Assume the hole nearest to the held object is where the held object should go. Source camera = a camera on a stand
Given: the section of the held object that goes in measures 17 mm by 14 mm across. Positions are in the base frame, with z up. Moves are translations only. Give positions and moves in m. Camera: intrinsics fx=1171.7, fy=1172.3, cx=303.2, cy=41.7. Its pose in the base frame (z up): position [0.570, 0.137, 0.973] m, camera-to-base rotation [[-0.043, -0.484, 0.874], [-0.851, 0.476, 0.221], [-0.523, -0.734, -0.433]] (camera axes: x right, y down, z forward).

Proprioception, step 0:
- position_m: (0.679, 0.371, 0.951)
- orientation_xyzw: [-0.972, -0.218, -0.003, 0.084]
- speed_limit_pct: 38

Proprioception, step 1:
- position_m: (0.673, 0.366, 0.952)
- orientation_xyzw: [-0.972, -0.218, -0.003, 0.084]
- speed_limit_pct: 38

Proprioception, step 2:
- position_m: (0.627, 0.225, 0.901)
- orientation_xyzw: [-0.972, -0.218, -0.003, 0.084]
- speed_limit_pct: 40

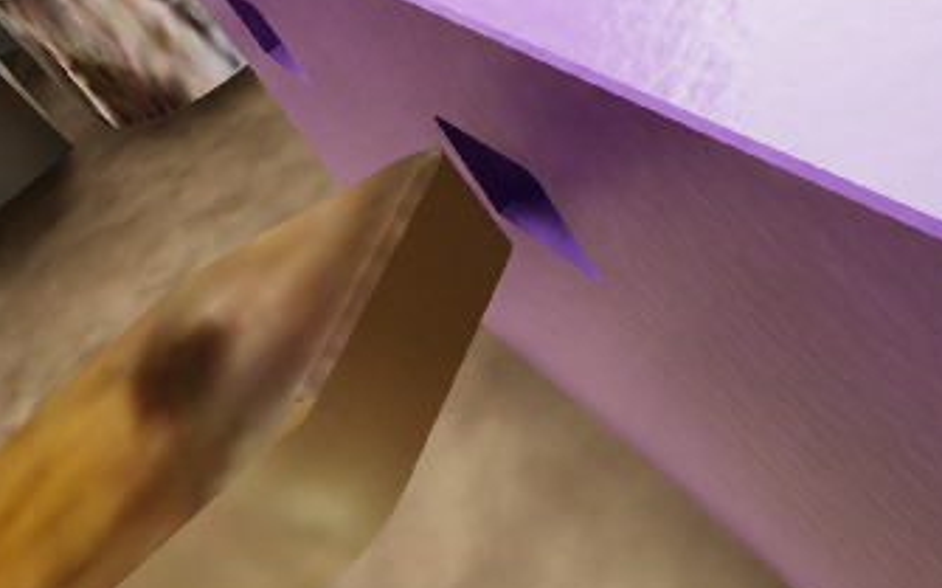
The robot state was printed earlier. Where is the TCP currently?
(0.627, 0.225, 0.901)

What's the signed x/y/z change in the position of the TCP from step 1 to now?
(-0.046, -0.141, -0.051)

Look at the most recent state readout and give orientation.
[-0.972, -0.218, -0.003, 0.084]

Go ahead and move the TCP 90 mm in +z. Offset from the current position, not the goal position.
(0.000, 0.000, 0.090)
